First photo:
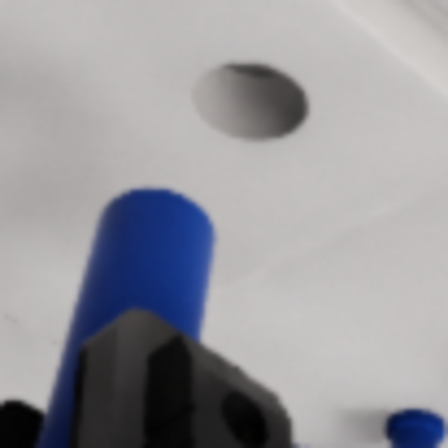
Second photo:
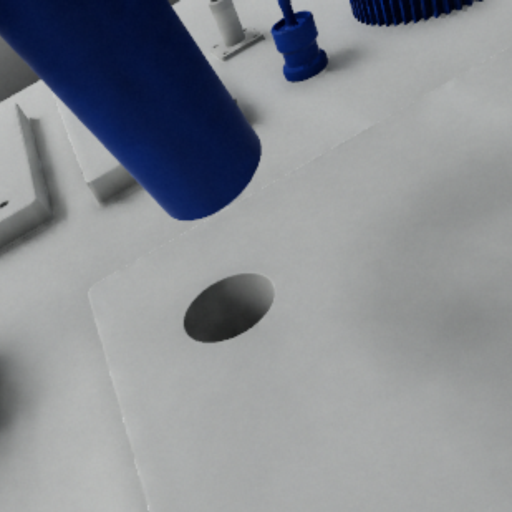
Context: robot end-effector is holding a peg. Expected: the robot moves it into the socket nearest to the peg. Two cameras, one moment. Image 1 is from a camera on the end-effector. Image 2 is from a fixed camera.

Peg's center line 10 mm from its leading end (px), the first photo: [146, 281]
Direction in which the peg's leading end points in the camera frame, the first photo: [0.16, -0.69, 0.70]
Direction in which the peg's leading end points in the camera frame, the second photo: [0.46, 0.41, 0.79]
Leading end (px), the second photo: [211, 174]

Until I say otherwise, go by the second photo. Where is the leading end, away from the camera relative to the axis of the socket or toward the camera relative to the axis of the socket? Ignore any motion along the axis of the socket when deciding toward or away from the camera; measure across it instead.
Toward

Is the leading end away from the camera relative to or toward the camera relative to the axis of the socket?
Toward

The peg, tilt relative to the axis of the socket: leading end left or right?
Right
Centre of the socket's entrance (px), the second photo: [228, 305]
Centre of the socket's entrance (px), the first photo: [249, 103]
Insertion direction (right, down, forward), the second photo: [0.35, 0.62, 0.70]
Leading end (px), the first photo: [156, 232]

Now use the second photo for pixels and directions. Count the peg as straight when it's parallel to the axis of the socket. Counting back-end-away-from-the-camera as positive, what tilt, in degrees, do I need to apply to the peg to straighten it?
9 degrees

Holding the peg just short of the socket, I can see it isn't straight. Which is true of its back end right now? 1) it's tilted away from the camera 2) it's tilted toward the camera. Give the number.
2

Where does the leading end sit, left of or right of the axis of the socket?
Right

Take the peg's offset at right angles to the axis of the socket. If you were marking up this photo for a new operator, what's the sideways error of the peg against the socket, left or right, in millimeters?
Right, 7.1 mm
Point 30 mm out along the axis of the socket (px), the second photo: [139, 148]
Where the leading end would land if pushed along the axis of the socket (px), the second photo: [276, 306]
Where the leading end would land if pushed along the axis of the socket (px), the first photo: [182, 98]
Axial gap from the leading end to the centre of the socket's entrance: 24.8 mm
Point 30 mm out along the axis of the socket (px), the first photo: [223, 271]

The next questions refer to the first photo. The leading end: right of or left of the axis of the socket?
Left

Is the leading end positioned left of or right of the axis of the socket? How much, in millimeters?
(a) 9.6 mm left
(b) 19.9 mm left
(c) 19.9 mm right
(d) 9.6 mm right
a

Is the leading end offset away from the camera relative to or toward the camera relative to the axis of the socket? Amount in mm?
Away, 1.3 mm

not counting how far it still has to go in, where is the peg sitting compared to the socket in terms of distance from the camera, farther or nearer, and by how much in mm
farther, 1.3 mm
